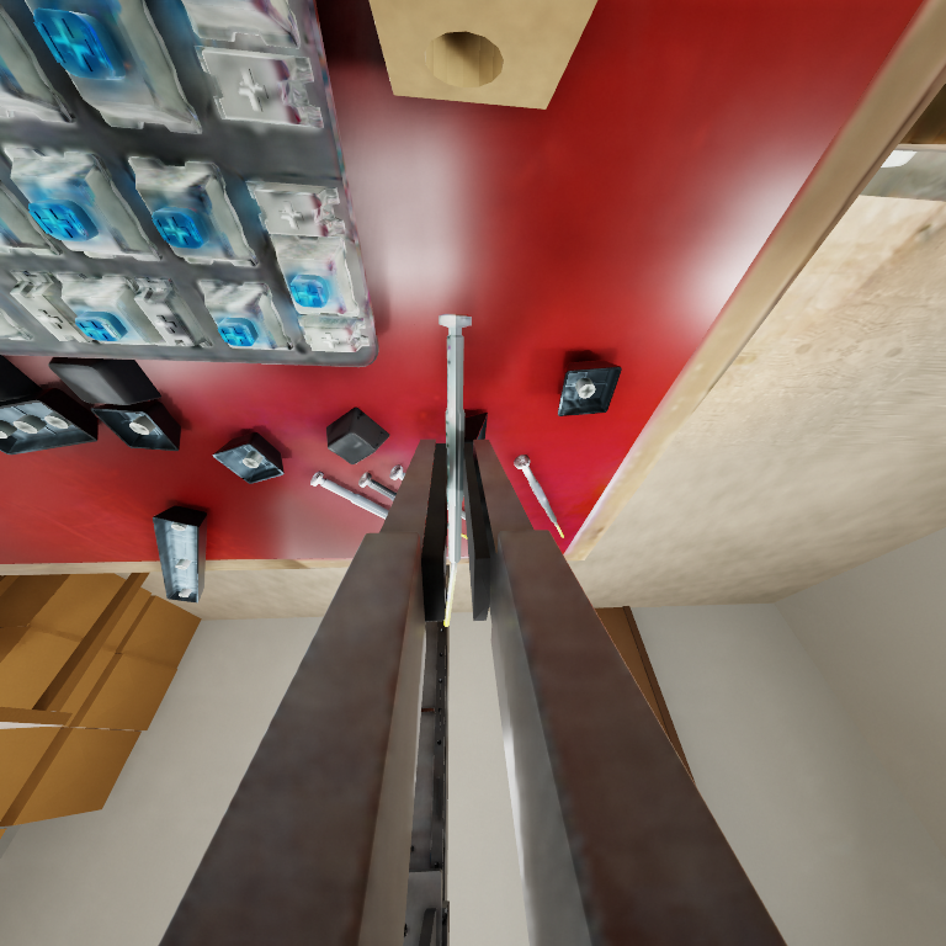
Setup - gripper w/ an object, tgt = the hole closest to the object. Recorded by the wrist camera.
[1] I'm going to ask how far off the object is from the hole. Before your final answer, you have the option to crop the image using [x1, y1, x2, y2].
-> [170, 0, 700, 530]
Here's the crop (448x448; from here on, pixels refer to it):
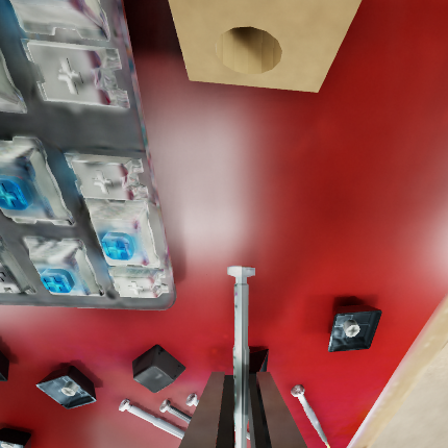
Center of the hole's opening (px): [248, 53]
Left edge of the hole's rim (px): [215, 50]
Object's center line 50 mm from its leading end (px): [238, 433]
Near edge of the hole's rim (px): [249, 26]
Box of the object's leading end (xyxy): [227, 264, 255, 266]
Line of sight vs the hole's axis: 65 degrees
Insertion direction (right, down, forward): [0.04, -0.88, -0.46]
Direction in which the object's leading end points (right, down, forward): [0.04, -0.90, -0.42]
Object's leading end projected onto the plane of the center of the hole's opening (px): [243, 84]
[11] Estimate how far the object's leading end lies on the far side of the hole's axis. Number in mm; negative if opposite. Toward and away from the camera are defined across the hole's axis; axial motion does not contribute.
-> 8.9
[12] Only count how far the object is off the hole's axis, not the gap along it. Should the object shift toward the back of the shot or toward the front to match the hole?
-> Toward the front
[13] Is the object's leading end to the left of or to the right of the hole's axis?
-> Left
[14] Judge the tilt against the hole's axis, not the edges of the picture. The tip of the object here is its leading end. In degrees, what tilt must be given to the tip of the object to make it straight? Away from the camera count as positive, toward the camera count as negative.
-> -3°
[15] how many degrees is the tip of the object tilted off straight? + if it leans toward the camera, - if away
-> -3°
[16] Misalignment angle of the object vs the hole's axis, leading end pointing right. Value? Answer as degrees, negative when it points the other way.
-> 0
